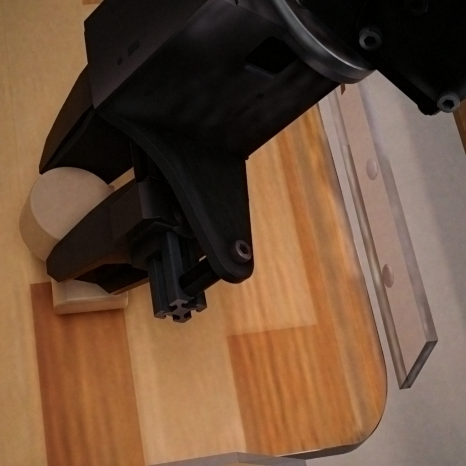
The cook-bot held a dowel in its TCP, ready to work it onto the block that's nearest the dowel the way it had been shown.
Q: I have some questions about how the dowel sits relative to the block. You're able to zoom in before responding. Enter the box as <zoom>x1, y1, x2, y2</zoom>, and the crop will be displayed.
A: <zoom>0, 140, 210, 350</zoom>
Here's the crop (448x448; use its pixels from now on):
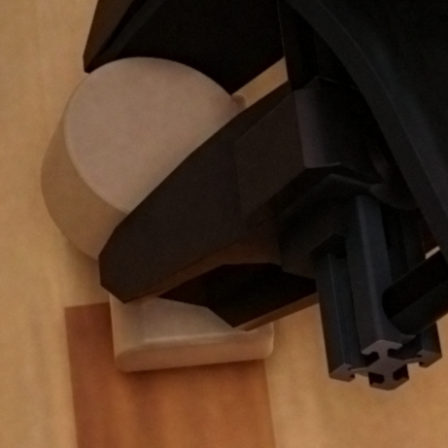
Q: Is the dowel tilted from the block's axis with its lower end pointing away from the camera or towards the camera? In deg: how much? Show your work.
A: Lower end at (134, 190)
10 mm back along its center line: (153, 154)
If it were straight, that would be at (131, 159)
The difference has a component of 5.4 px away from the camera
At about 6.5 px/mm, that's 5.4 / 6.5 = 0.8 mm
Its upper end leans asin(0.8 / 10) = 5° that way, so its lower end points towards the camera
Final answer: Towards, 5 degrees
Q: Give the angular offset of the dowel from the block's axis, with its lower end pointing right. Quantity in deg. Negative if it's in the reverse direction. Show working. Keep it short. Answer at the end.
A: Lower end at (134, 190)
10 mm back along its center line: (153, 154)
If it were straight, that would be at (131, 159)
The difference has a component of 22.1 px right
At about 7.36 px/mm, that's 22.1 / 7.36 = 3.0 mm
Its upper end leans asin(3.0 / 10) = 17° that way, so its lower end points left
Final answer: -17
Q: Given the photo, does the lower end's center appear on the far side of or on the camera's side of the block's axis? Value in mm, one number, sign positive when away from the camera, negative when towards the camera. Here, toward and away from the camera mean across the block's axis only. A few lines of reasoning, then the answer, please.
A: Lower end at (134, 190), block at (187, 215)
Gap along the axis ≈ 10.2 mm
Pushed straight on, it lands at (137, 220)
Its miss has a component of 2.3 px towards the camera
Scale that way ≈ 6.2 px/mm
Offset = 2.3 / 6.2 = 0.4 mm
Final answer: -0.4
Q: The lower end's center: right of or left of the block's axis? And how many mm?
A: Left, 7.3 mm
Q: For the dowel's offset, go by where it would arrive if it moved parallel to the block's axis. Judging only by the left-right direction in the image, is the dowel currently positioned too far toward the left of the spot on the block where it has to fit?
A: Yes
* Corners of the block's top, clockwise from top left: (104, 99), (244, 88), (272, 335), (125, 349)
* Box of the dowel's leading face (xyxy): [39, 110, 226, 274]
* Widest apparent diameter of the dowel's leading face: 192 px
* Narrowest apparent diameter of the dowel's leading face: 157 px
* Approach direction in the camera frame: [-0.12, 0.43, 0.90]
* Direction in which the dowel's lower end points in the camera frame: [-0.40, 0.50, 0.77]
